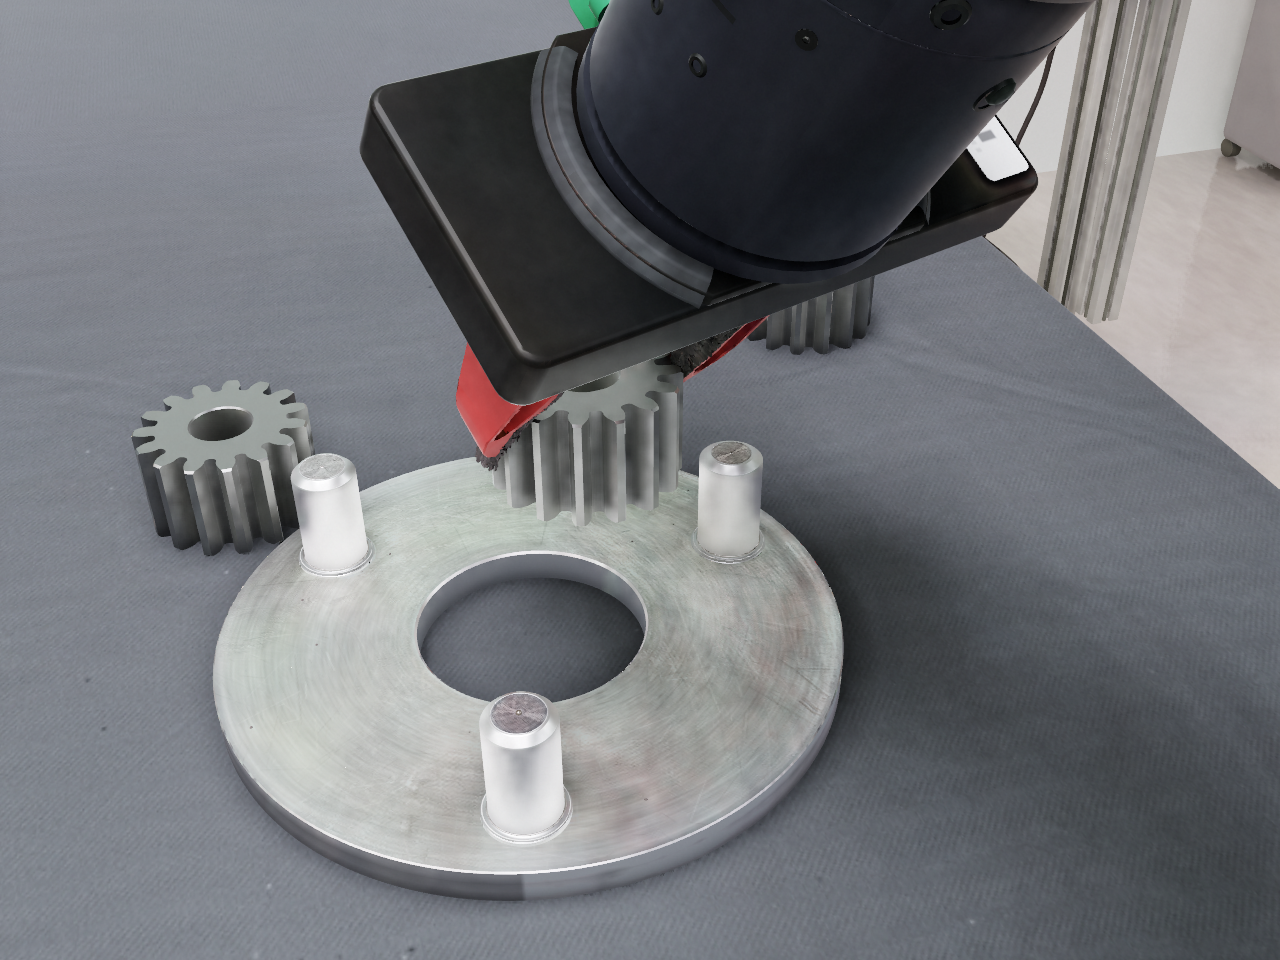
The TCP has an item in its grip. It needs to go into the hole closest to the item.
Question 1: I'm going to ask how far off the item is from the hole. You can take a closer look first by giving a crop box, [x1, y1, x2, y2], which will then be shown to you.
[250, 350, 780, 880]
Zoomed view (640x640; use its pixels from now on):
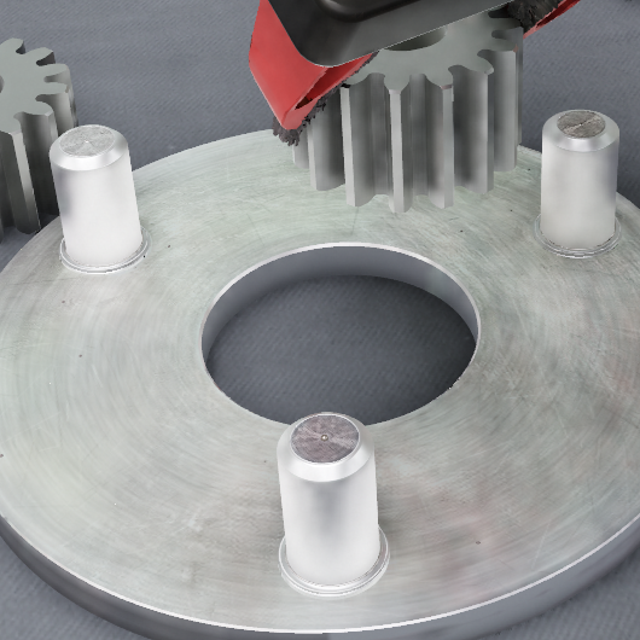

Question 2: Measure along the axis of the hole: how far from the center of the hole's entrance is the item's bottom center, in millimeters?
25.8 mm

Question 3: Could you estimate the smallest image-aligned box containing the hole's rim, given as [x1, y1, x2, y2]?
[203, 243, 476, 426]

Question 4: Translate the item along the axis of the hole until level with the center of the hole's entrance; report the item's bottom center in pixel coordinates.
(410, 255)

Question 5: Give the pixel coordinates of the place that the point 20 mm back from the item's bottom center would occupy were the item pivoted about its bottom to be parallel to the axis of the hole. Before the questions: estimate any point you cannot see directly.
(404, 54)

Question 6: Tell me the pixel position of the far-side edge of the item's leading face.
(402, 86)

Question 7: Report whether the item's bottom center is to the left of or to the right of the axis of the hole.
right

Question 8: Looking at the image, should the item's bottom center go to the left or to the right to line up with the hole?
left

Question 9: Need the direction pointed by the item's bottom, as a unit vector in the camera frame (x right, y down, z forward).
[0.00, 0.83, 0.56]

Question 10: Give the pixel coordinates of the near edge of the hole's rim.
(342, 427)

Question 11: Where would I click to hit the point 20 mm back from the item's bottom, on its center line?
(404, 53)

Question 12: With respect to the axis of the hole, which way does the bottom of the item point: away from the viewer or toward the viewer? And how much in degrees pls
toward, 1°

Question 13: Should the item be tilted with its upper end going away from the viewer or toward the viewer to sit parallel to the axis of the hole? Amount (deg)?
toward, 1°

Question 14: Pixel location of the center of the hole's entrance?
(340, 329)

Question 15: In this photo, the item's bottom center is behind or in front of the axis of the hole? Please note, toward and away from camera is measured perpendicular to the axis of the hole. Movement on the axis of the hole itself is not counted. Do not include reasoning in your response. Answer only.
behind

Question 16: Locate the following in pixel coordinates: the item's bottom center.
(407, 146)

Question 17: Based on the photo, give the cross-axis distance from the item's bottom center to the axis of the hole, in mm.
24.8 mm
